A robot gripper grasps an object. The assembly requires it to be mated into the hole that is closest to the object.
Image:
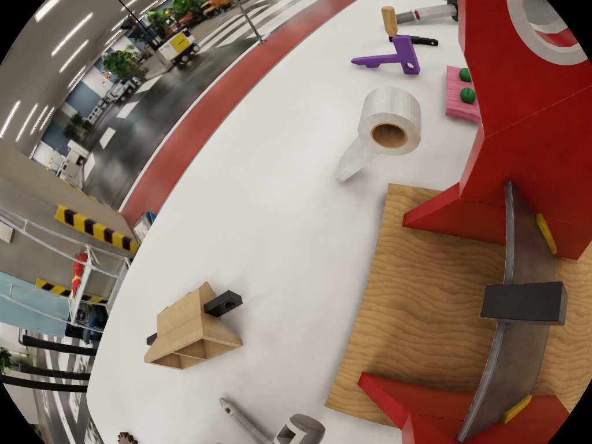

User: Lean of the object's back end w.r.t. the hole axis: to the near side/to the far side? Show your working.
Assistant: Leading end at (309, 422)
10 mm back along its center line: (299, 437)
If it were straight, that would be at (303, 436)
The difference has a component of 2.0 px to the near side
At about 1.04 px/mm, that's 2.0 / 1.04 = 1.9 mm
Its back end leans asin(1.9 / 10) = 11° that way, so its leading end points to the far side
Answer: Near side

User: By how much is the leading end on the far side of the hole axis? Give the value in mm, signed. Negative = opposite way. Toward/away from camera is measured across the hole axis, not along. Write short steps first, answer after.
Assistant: Leading end at (309, 422), hole at (389, 136)
Gap along the axis ≈ 159.8 mm
Pushed straight in, it lands at (389, 135)
Its miss has a component of 0.8 px to the near side
Scale that way ≈ 1.09 px/mm
Offset = 0.8 / 1.09 = 0.7 mm
Answer: -0.7

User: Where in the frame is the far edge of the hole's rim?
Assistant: (387, 146)

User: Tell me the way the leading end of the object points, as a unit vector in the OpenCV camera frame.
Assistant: [0.47, -0.79, 0.39]
